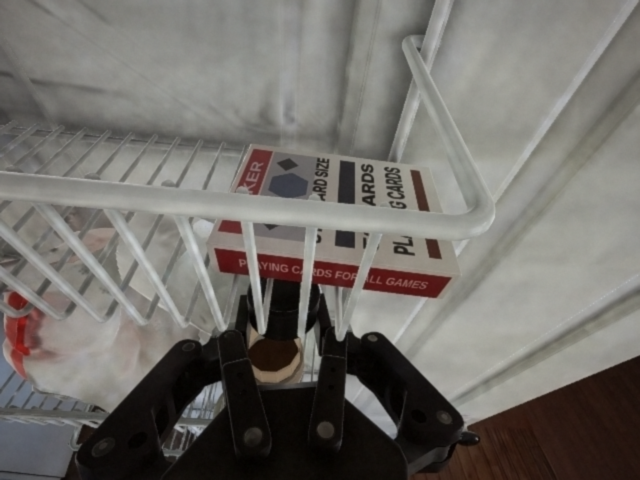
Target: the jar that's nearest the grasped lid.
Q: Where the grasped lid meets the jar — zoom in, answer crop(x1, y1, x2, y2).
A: crop(200, 250, 370, 420)
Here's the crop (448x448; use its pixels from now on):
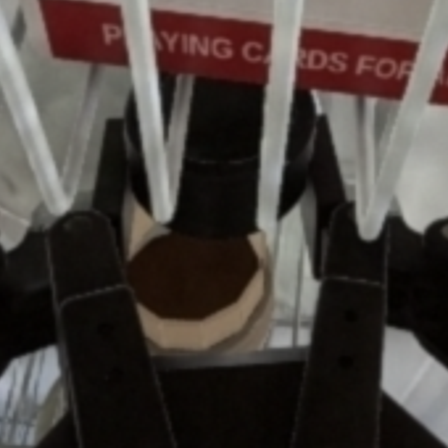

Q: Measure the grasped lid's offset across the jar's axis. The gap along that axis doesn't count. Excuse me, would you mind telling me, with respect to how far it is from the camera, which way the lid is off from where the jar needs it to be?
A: Too far from the camera

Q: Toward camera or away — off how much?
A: 14.1 mm away from the camera.

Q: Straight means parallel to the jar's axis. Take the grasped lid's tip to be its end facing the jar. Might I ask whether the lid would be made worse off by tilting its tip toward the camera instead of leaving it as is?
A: Yes

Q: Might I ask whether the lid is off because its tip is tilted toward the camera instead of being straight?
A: Yes

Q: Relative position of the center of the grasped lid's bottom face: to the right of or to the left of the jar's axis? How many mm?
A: right, 7.7 mm

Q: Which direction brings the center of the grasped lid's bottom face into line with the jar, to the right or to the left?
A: left

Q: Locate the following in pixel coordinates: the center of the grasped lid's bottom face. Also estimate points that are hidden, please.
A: x=220, y=162

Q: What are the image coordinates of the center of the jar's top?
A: x=190, y=247

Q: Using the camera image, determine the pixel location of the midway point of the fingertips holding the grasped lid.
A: x=219, y=145

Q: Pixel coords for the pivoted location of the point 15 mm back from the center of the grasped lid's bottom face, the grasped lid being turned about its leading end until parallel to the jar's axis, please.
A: x=220, y=129

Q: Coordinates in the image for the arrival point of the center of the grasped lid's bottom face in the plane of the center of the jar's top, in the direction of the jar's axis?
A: x=220, y=192

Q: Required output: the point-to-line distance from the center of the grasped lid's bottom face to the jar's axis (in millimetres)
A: 16.0 mm
